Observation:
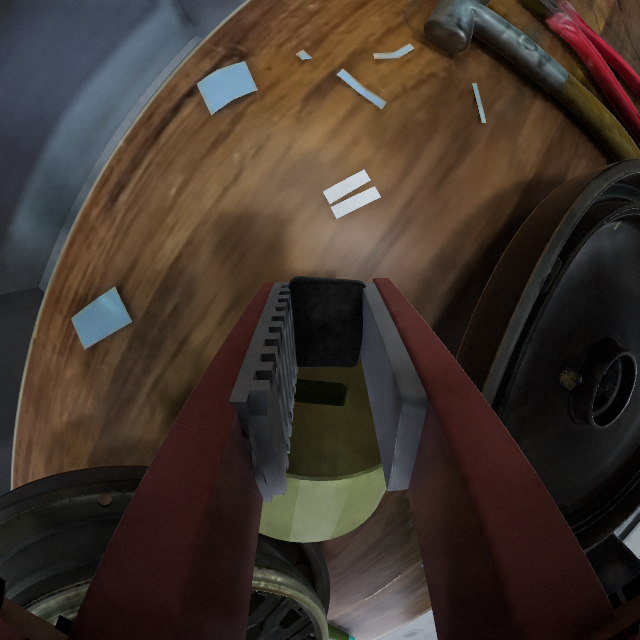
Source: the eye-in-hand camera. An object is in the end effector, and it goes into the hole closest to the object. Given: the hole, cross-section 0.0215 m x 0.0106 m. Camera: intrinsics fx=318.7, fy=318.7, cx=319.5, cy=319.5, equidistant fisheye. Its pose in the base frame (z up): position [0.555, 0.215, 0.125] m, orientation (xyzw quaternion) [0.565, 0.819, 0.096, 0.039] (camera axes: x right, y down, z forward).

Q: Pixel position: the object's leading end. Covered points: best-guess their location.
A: (325, 365)

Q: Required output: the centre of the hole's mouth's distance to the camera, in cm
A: 9.0 cm

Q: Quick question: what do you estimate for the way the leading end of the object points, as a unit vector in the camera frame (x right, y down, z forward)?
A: [-0.04, 0.90, 0.43]

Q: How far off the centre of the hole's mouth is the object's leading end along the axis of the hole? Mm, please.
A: 13.8 mm

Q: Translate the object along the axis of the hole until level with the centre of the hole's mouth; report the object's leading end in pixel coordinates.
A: (317, 408)

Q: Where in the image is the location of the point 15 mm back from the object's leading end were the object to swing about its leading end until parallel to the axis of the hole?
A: (335, 308)

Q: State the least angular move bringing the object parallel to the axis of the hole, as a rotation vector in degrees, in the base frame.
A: [-1, 0, -5]

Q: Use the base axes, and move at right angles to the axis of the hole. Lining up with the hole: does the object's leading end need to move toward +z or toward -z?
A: -z

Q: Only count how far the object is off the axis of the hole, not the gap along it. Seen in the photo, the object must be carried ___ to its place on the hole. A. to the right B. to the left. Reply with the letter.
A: B

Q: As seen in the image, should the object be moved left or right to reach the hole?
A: Left

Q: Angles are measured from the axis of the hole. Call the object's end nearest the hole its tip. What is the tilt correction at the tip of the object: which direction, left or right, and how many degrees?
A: Left, 5.6°

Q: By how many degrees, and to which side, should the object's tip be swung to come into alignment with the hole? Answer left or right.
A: 5.6 degrees, left

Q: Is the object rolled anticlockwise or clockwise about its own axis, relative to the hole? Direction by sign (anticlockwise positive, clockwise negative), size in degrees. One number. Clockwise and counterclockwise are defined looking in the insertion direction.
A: -0.6

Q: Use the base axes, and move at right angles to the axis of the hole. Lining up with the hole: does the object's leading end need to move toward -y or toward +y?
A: -y

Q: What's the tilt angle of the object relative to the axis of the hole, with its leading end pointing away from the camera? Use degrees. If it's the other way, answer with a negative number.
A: 0.6

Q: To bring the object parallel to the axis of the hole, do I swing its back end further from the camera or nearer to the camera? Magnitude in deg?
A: 0.6 degrees further

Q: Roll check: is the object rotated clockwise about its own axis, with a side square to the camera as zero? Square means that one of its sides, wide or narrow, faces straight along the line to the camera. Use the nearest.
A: No

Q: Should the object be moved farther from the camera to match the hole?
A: Yes

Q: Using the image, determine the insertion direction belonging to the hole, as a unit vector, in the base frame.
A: [0.94, 0.23, -0.24]
